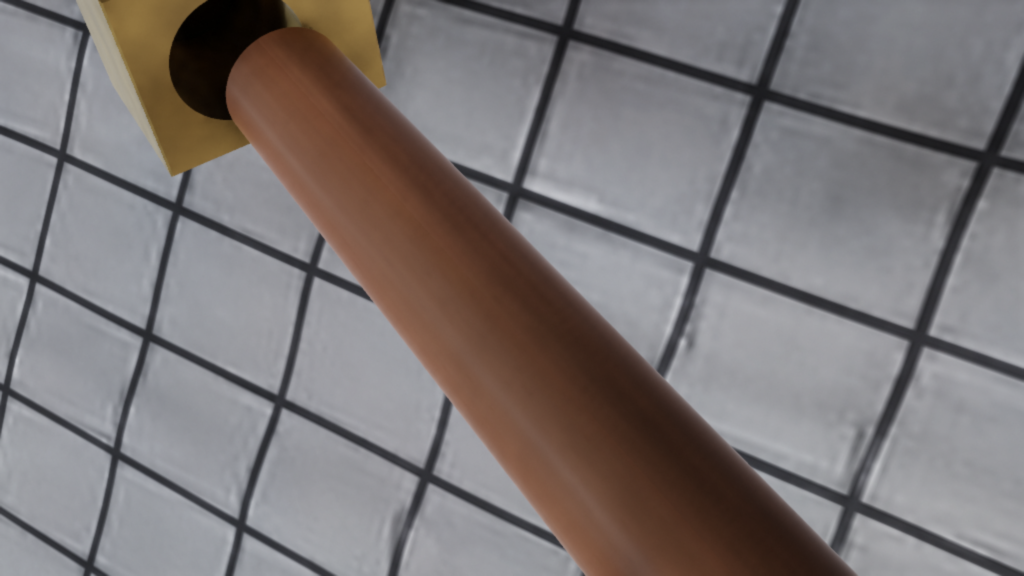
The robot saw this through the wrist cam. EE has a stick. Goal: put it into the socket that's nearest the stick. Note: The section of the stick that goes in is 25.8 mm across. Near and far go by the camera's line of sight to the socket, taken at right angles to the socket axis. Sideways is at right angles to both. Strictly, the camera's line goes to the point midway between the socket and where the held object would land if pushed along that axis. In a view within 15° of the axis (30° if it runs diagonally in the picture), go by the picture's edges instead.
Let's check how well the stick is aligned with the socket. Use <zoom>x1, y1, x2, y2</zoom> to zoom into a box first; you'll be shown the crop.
<zoom>100, 0, 570, 470</zoom>
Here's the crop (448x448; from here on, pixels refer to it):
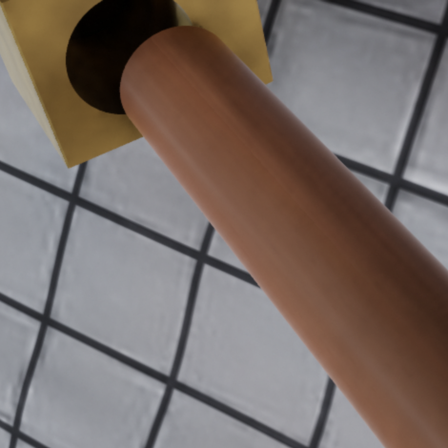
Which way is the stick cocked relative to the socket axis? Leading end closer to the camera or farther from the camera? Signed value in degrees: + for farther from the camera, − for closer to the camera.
0
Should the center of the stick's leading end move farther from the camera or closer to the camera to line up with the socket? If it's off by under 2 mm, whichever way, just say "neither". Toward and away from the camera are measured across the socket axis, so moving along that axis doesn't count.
closer
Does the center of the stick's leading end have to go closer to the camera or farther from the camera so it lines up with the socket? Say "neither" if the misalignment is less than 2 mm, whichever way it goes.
closer
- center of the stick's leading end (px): (176,81)
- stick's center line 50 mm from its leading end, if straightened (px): (286,208)
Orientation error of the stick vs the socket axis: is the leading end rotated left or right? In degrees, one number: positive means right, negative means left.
0
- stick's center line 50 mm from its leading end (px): (287,207)
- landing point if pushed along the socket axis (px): (171,74)
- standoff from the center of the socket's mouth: 3.1 mm
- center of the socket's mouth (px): (133,54)
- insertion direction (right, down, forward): [-0.53, -0.59, 0.61]
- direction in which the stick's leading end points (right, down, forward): [-0.54, -0.58, 0.61]
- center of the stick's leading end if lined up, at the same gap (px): (138,61)
